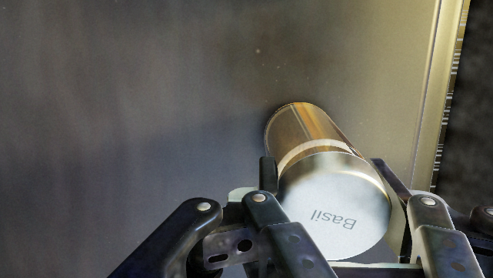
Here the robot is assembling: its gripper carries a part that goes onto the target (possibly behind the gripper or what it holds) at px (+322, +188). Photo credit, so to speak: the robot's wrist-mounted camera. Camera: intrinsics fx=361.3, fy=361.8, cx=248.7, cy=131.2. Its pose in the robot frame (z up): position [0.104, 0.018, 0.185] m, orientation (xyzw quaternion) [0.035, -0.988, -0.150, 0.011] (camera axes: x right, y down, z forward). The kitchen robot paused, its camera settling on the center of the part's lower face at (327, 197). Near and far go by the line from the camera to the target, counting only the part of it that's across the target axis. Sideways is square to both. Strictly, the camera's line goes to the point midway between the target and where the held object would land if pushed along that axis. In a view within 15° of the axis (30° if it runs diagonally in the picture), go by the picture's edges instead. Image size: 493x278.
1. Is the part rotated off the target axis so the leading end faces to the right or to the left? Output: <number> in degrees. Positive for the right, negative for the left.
+6.4
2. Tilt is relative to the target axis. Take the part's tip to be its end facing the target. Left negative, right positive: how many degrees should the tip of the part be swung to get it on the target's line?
-6.4°
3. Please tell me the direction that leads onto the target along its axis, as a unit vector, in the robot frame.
[0.00, 0.00, -1.00]
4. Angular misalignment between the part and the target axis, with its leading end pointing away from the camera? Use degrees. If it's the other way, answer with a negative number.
-8.0
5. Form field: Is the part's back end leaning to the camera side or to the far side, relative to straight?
The back end leans 8.0° to the far side.
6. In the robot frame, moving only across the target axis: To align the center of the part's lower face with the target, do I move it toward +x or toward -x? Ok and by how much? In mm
0.2 mm +x
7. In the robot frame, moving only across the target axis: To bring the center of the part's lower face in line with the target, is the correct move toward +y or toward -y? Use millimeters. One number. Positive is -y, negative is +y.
-0.3
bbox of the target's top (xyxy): [273, 141, 371, 231]
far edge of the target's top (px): (340, 227)
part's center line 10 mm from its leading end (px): (331, 213)
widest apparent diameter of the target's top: 98 px
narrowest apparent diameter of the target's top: 87 px
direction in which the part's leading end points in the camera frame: [0.03, -0.46, 0.89]
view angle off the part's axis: 38.6°
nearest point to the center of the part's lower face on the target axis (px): (326, 197)
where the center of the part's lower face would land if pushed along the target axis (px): (323, 187)
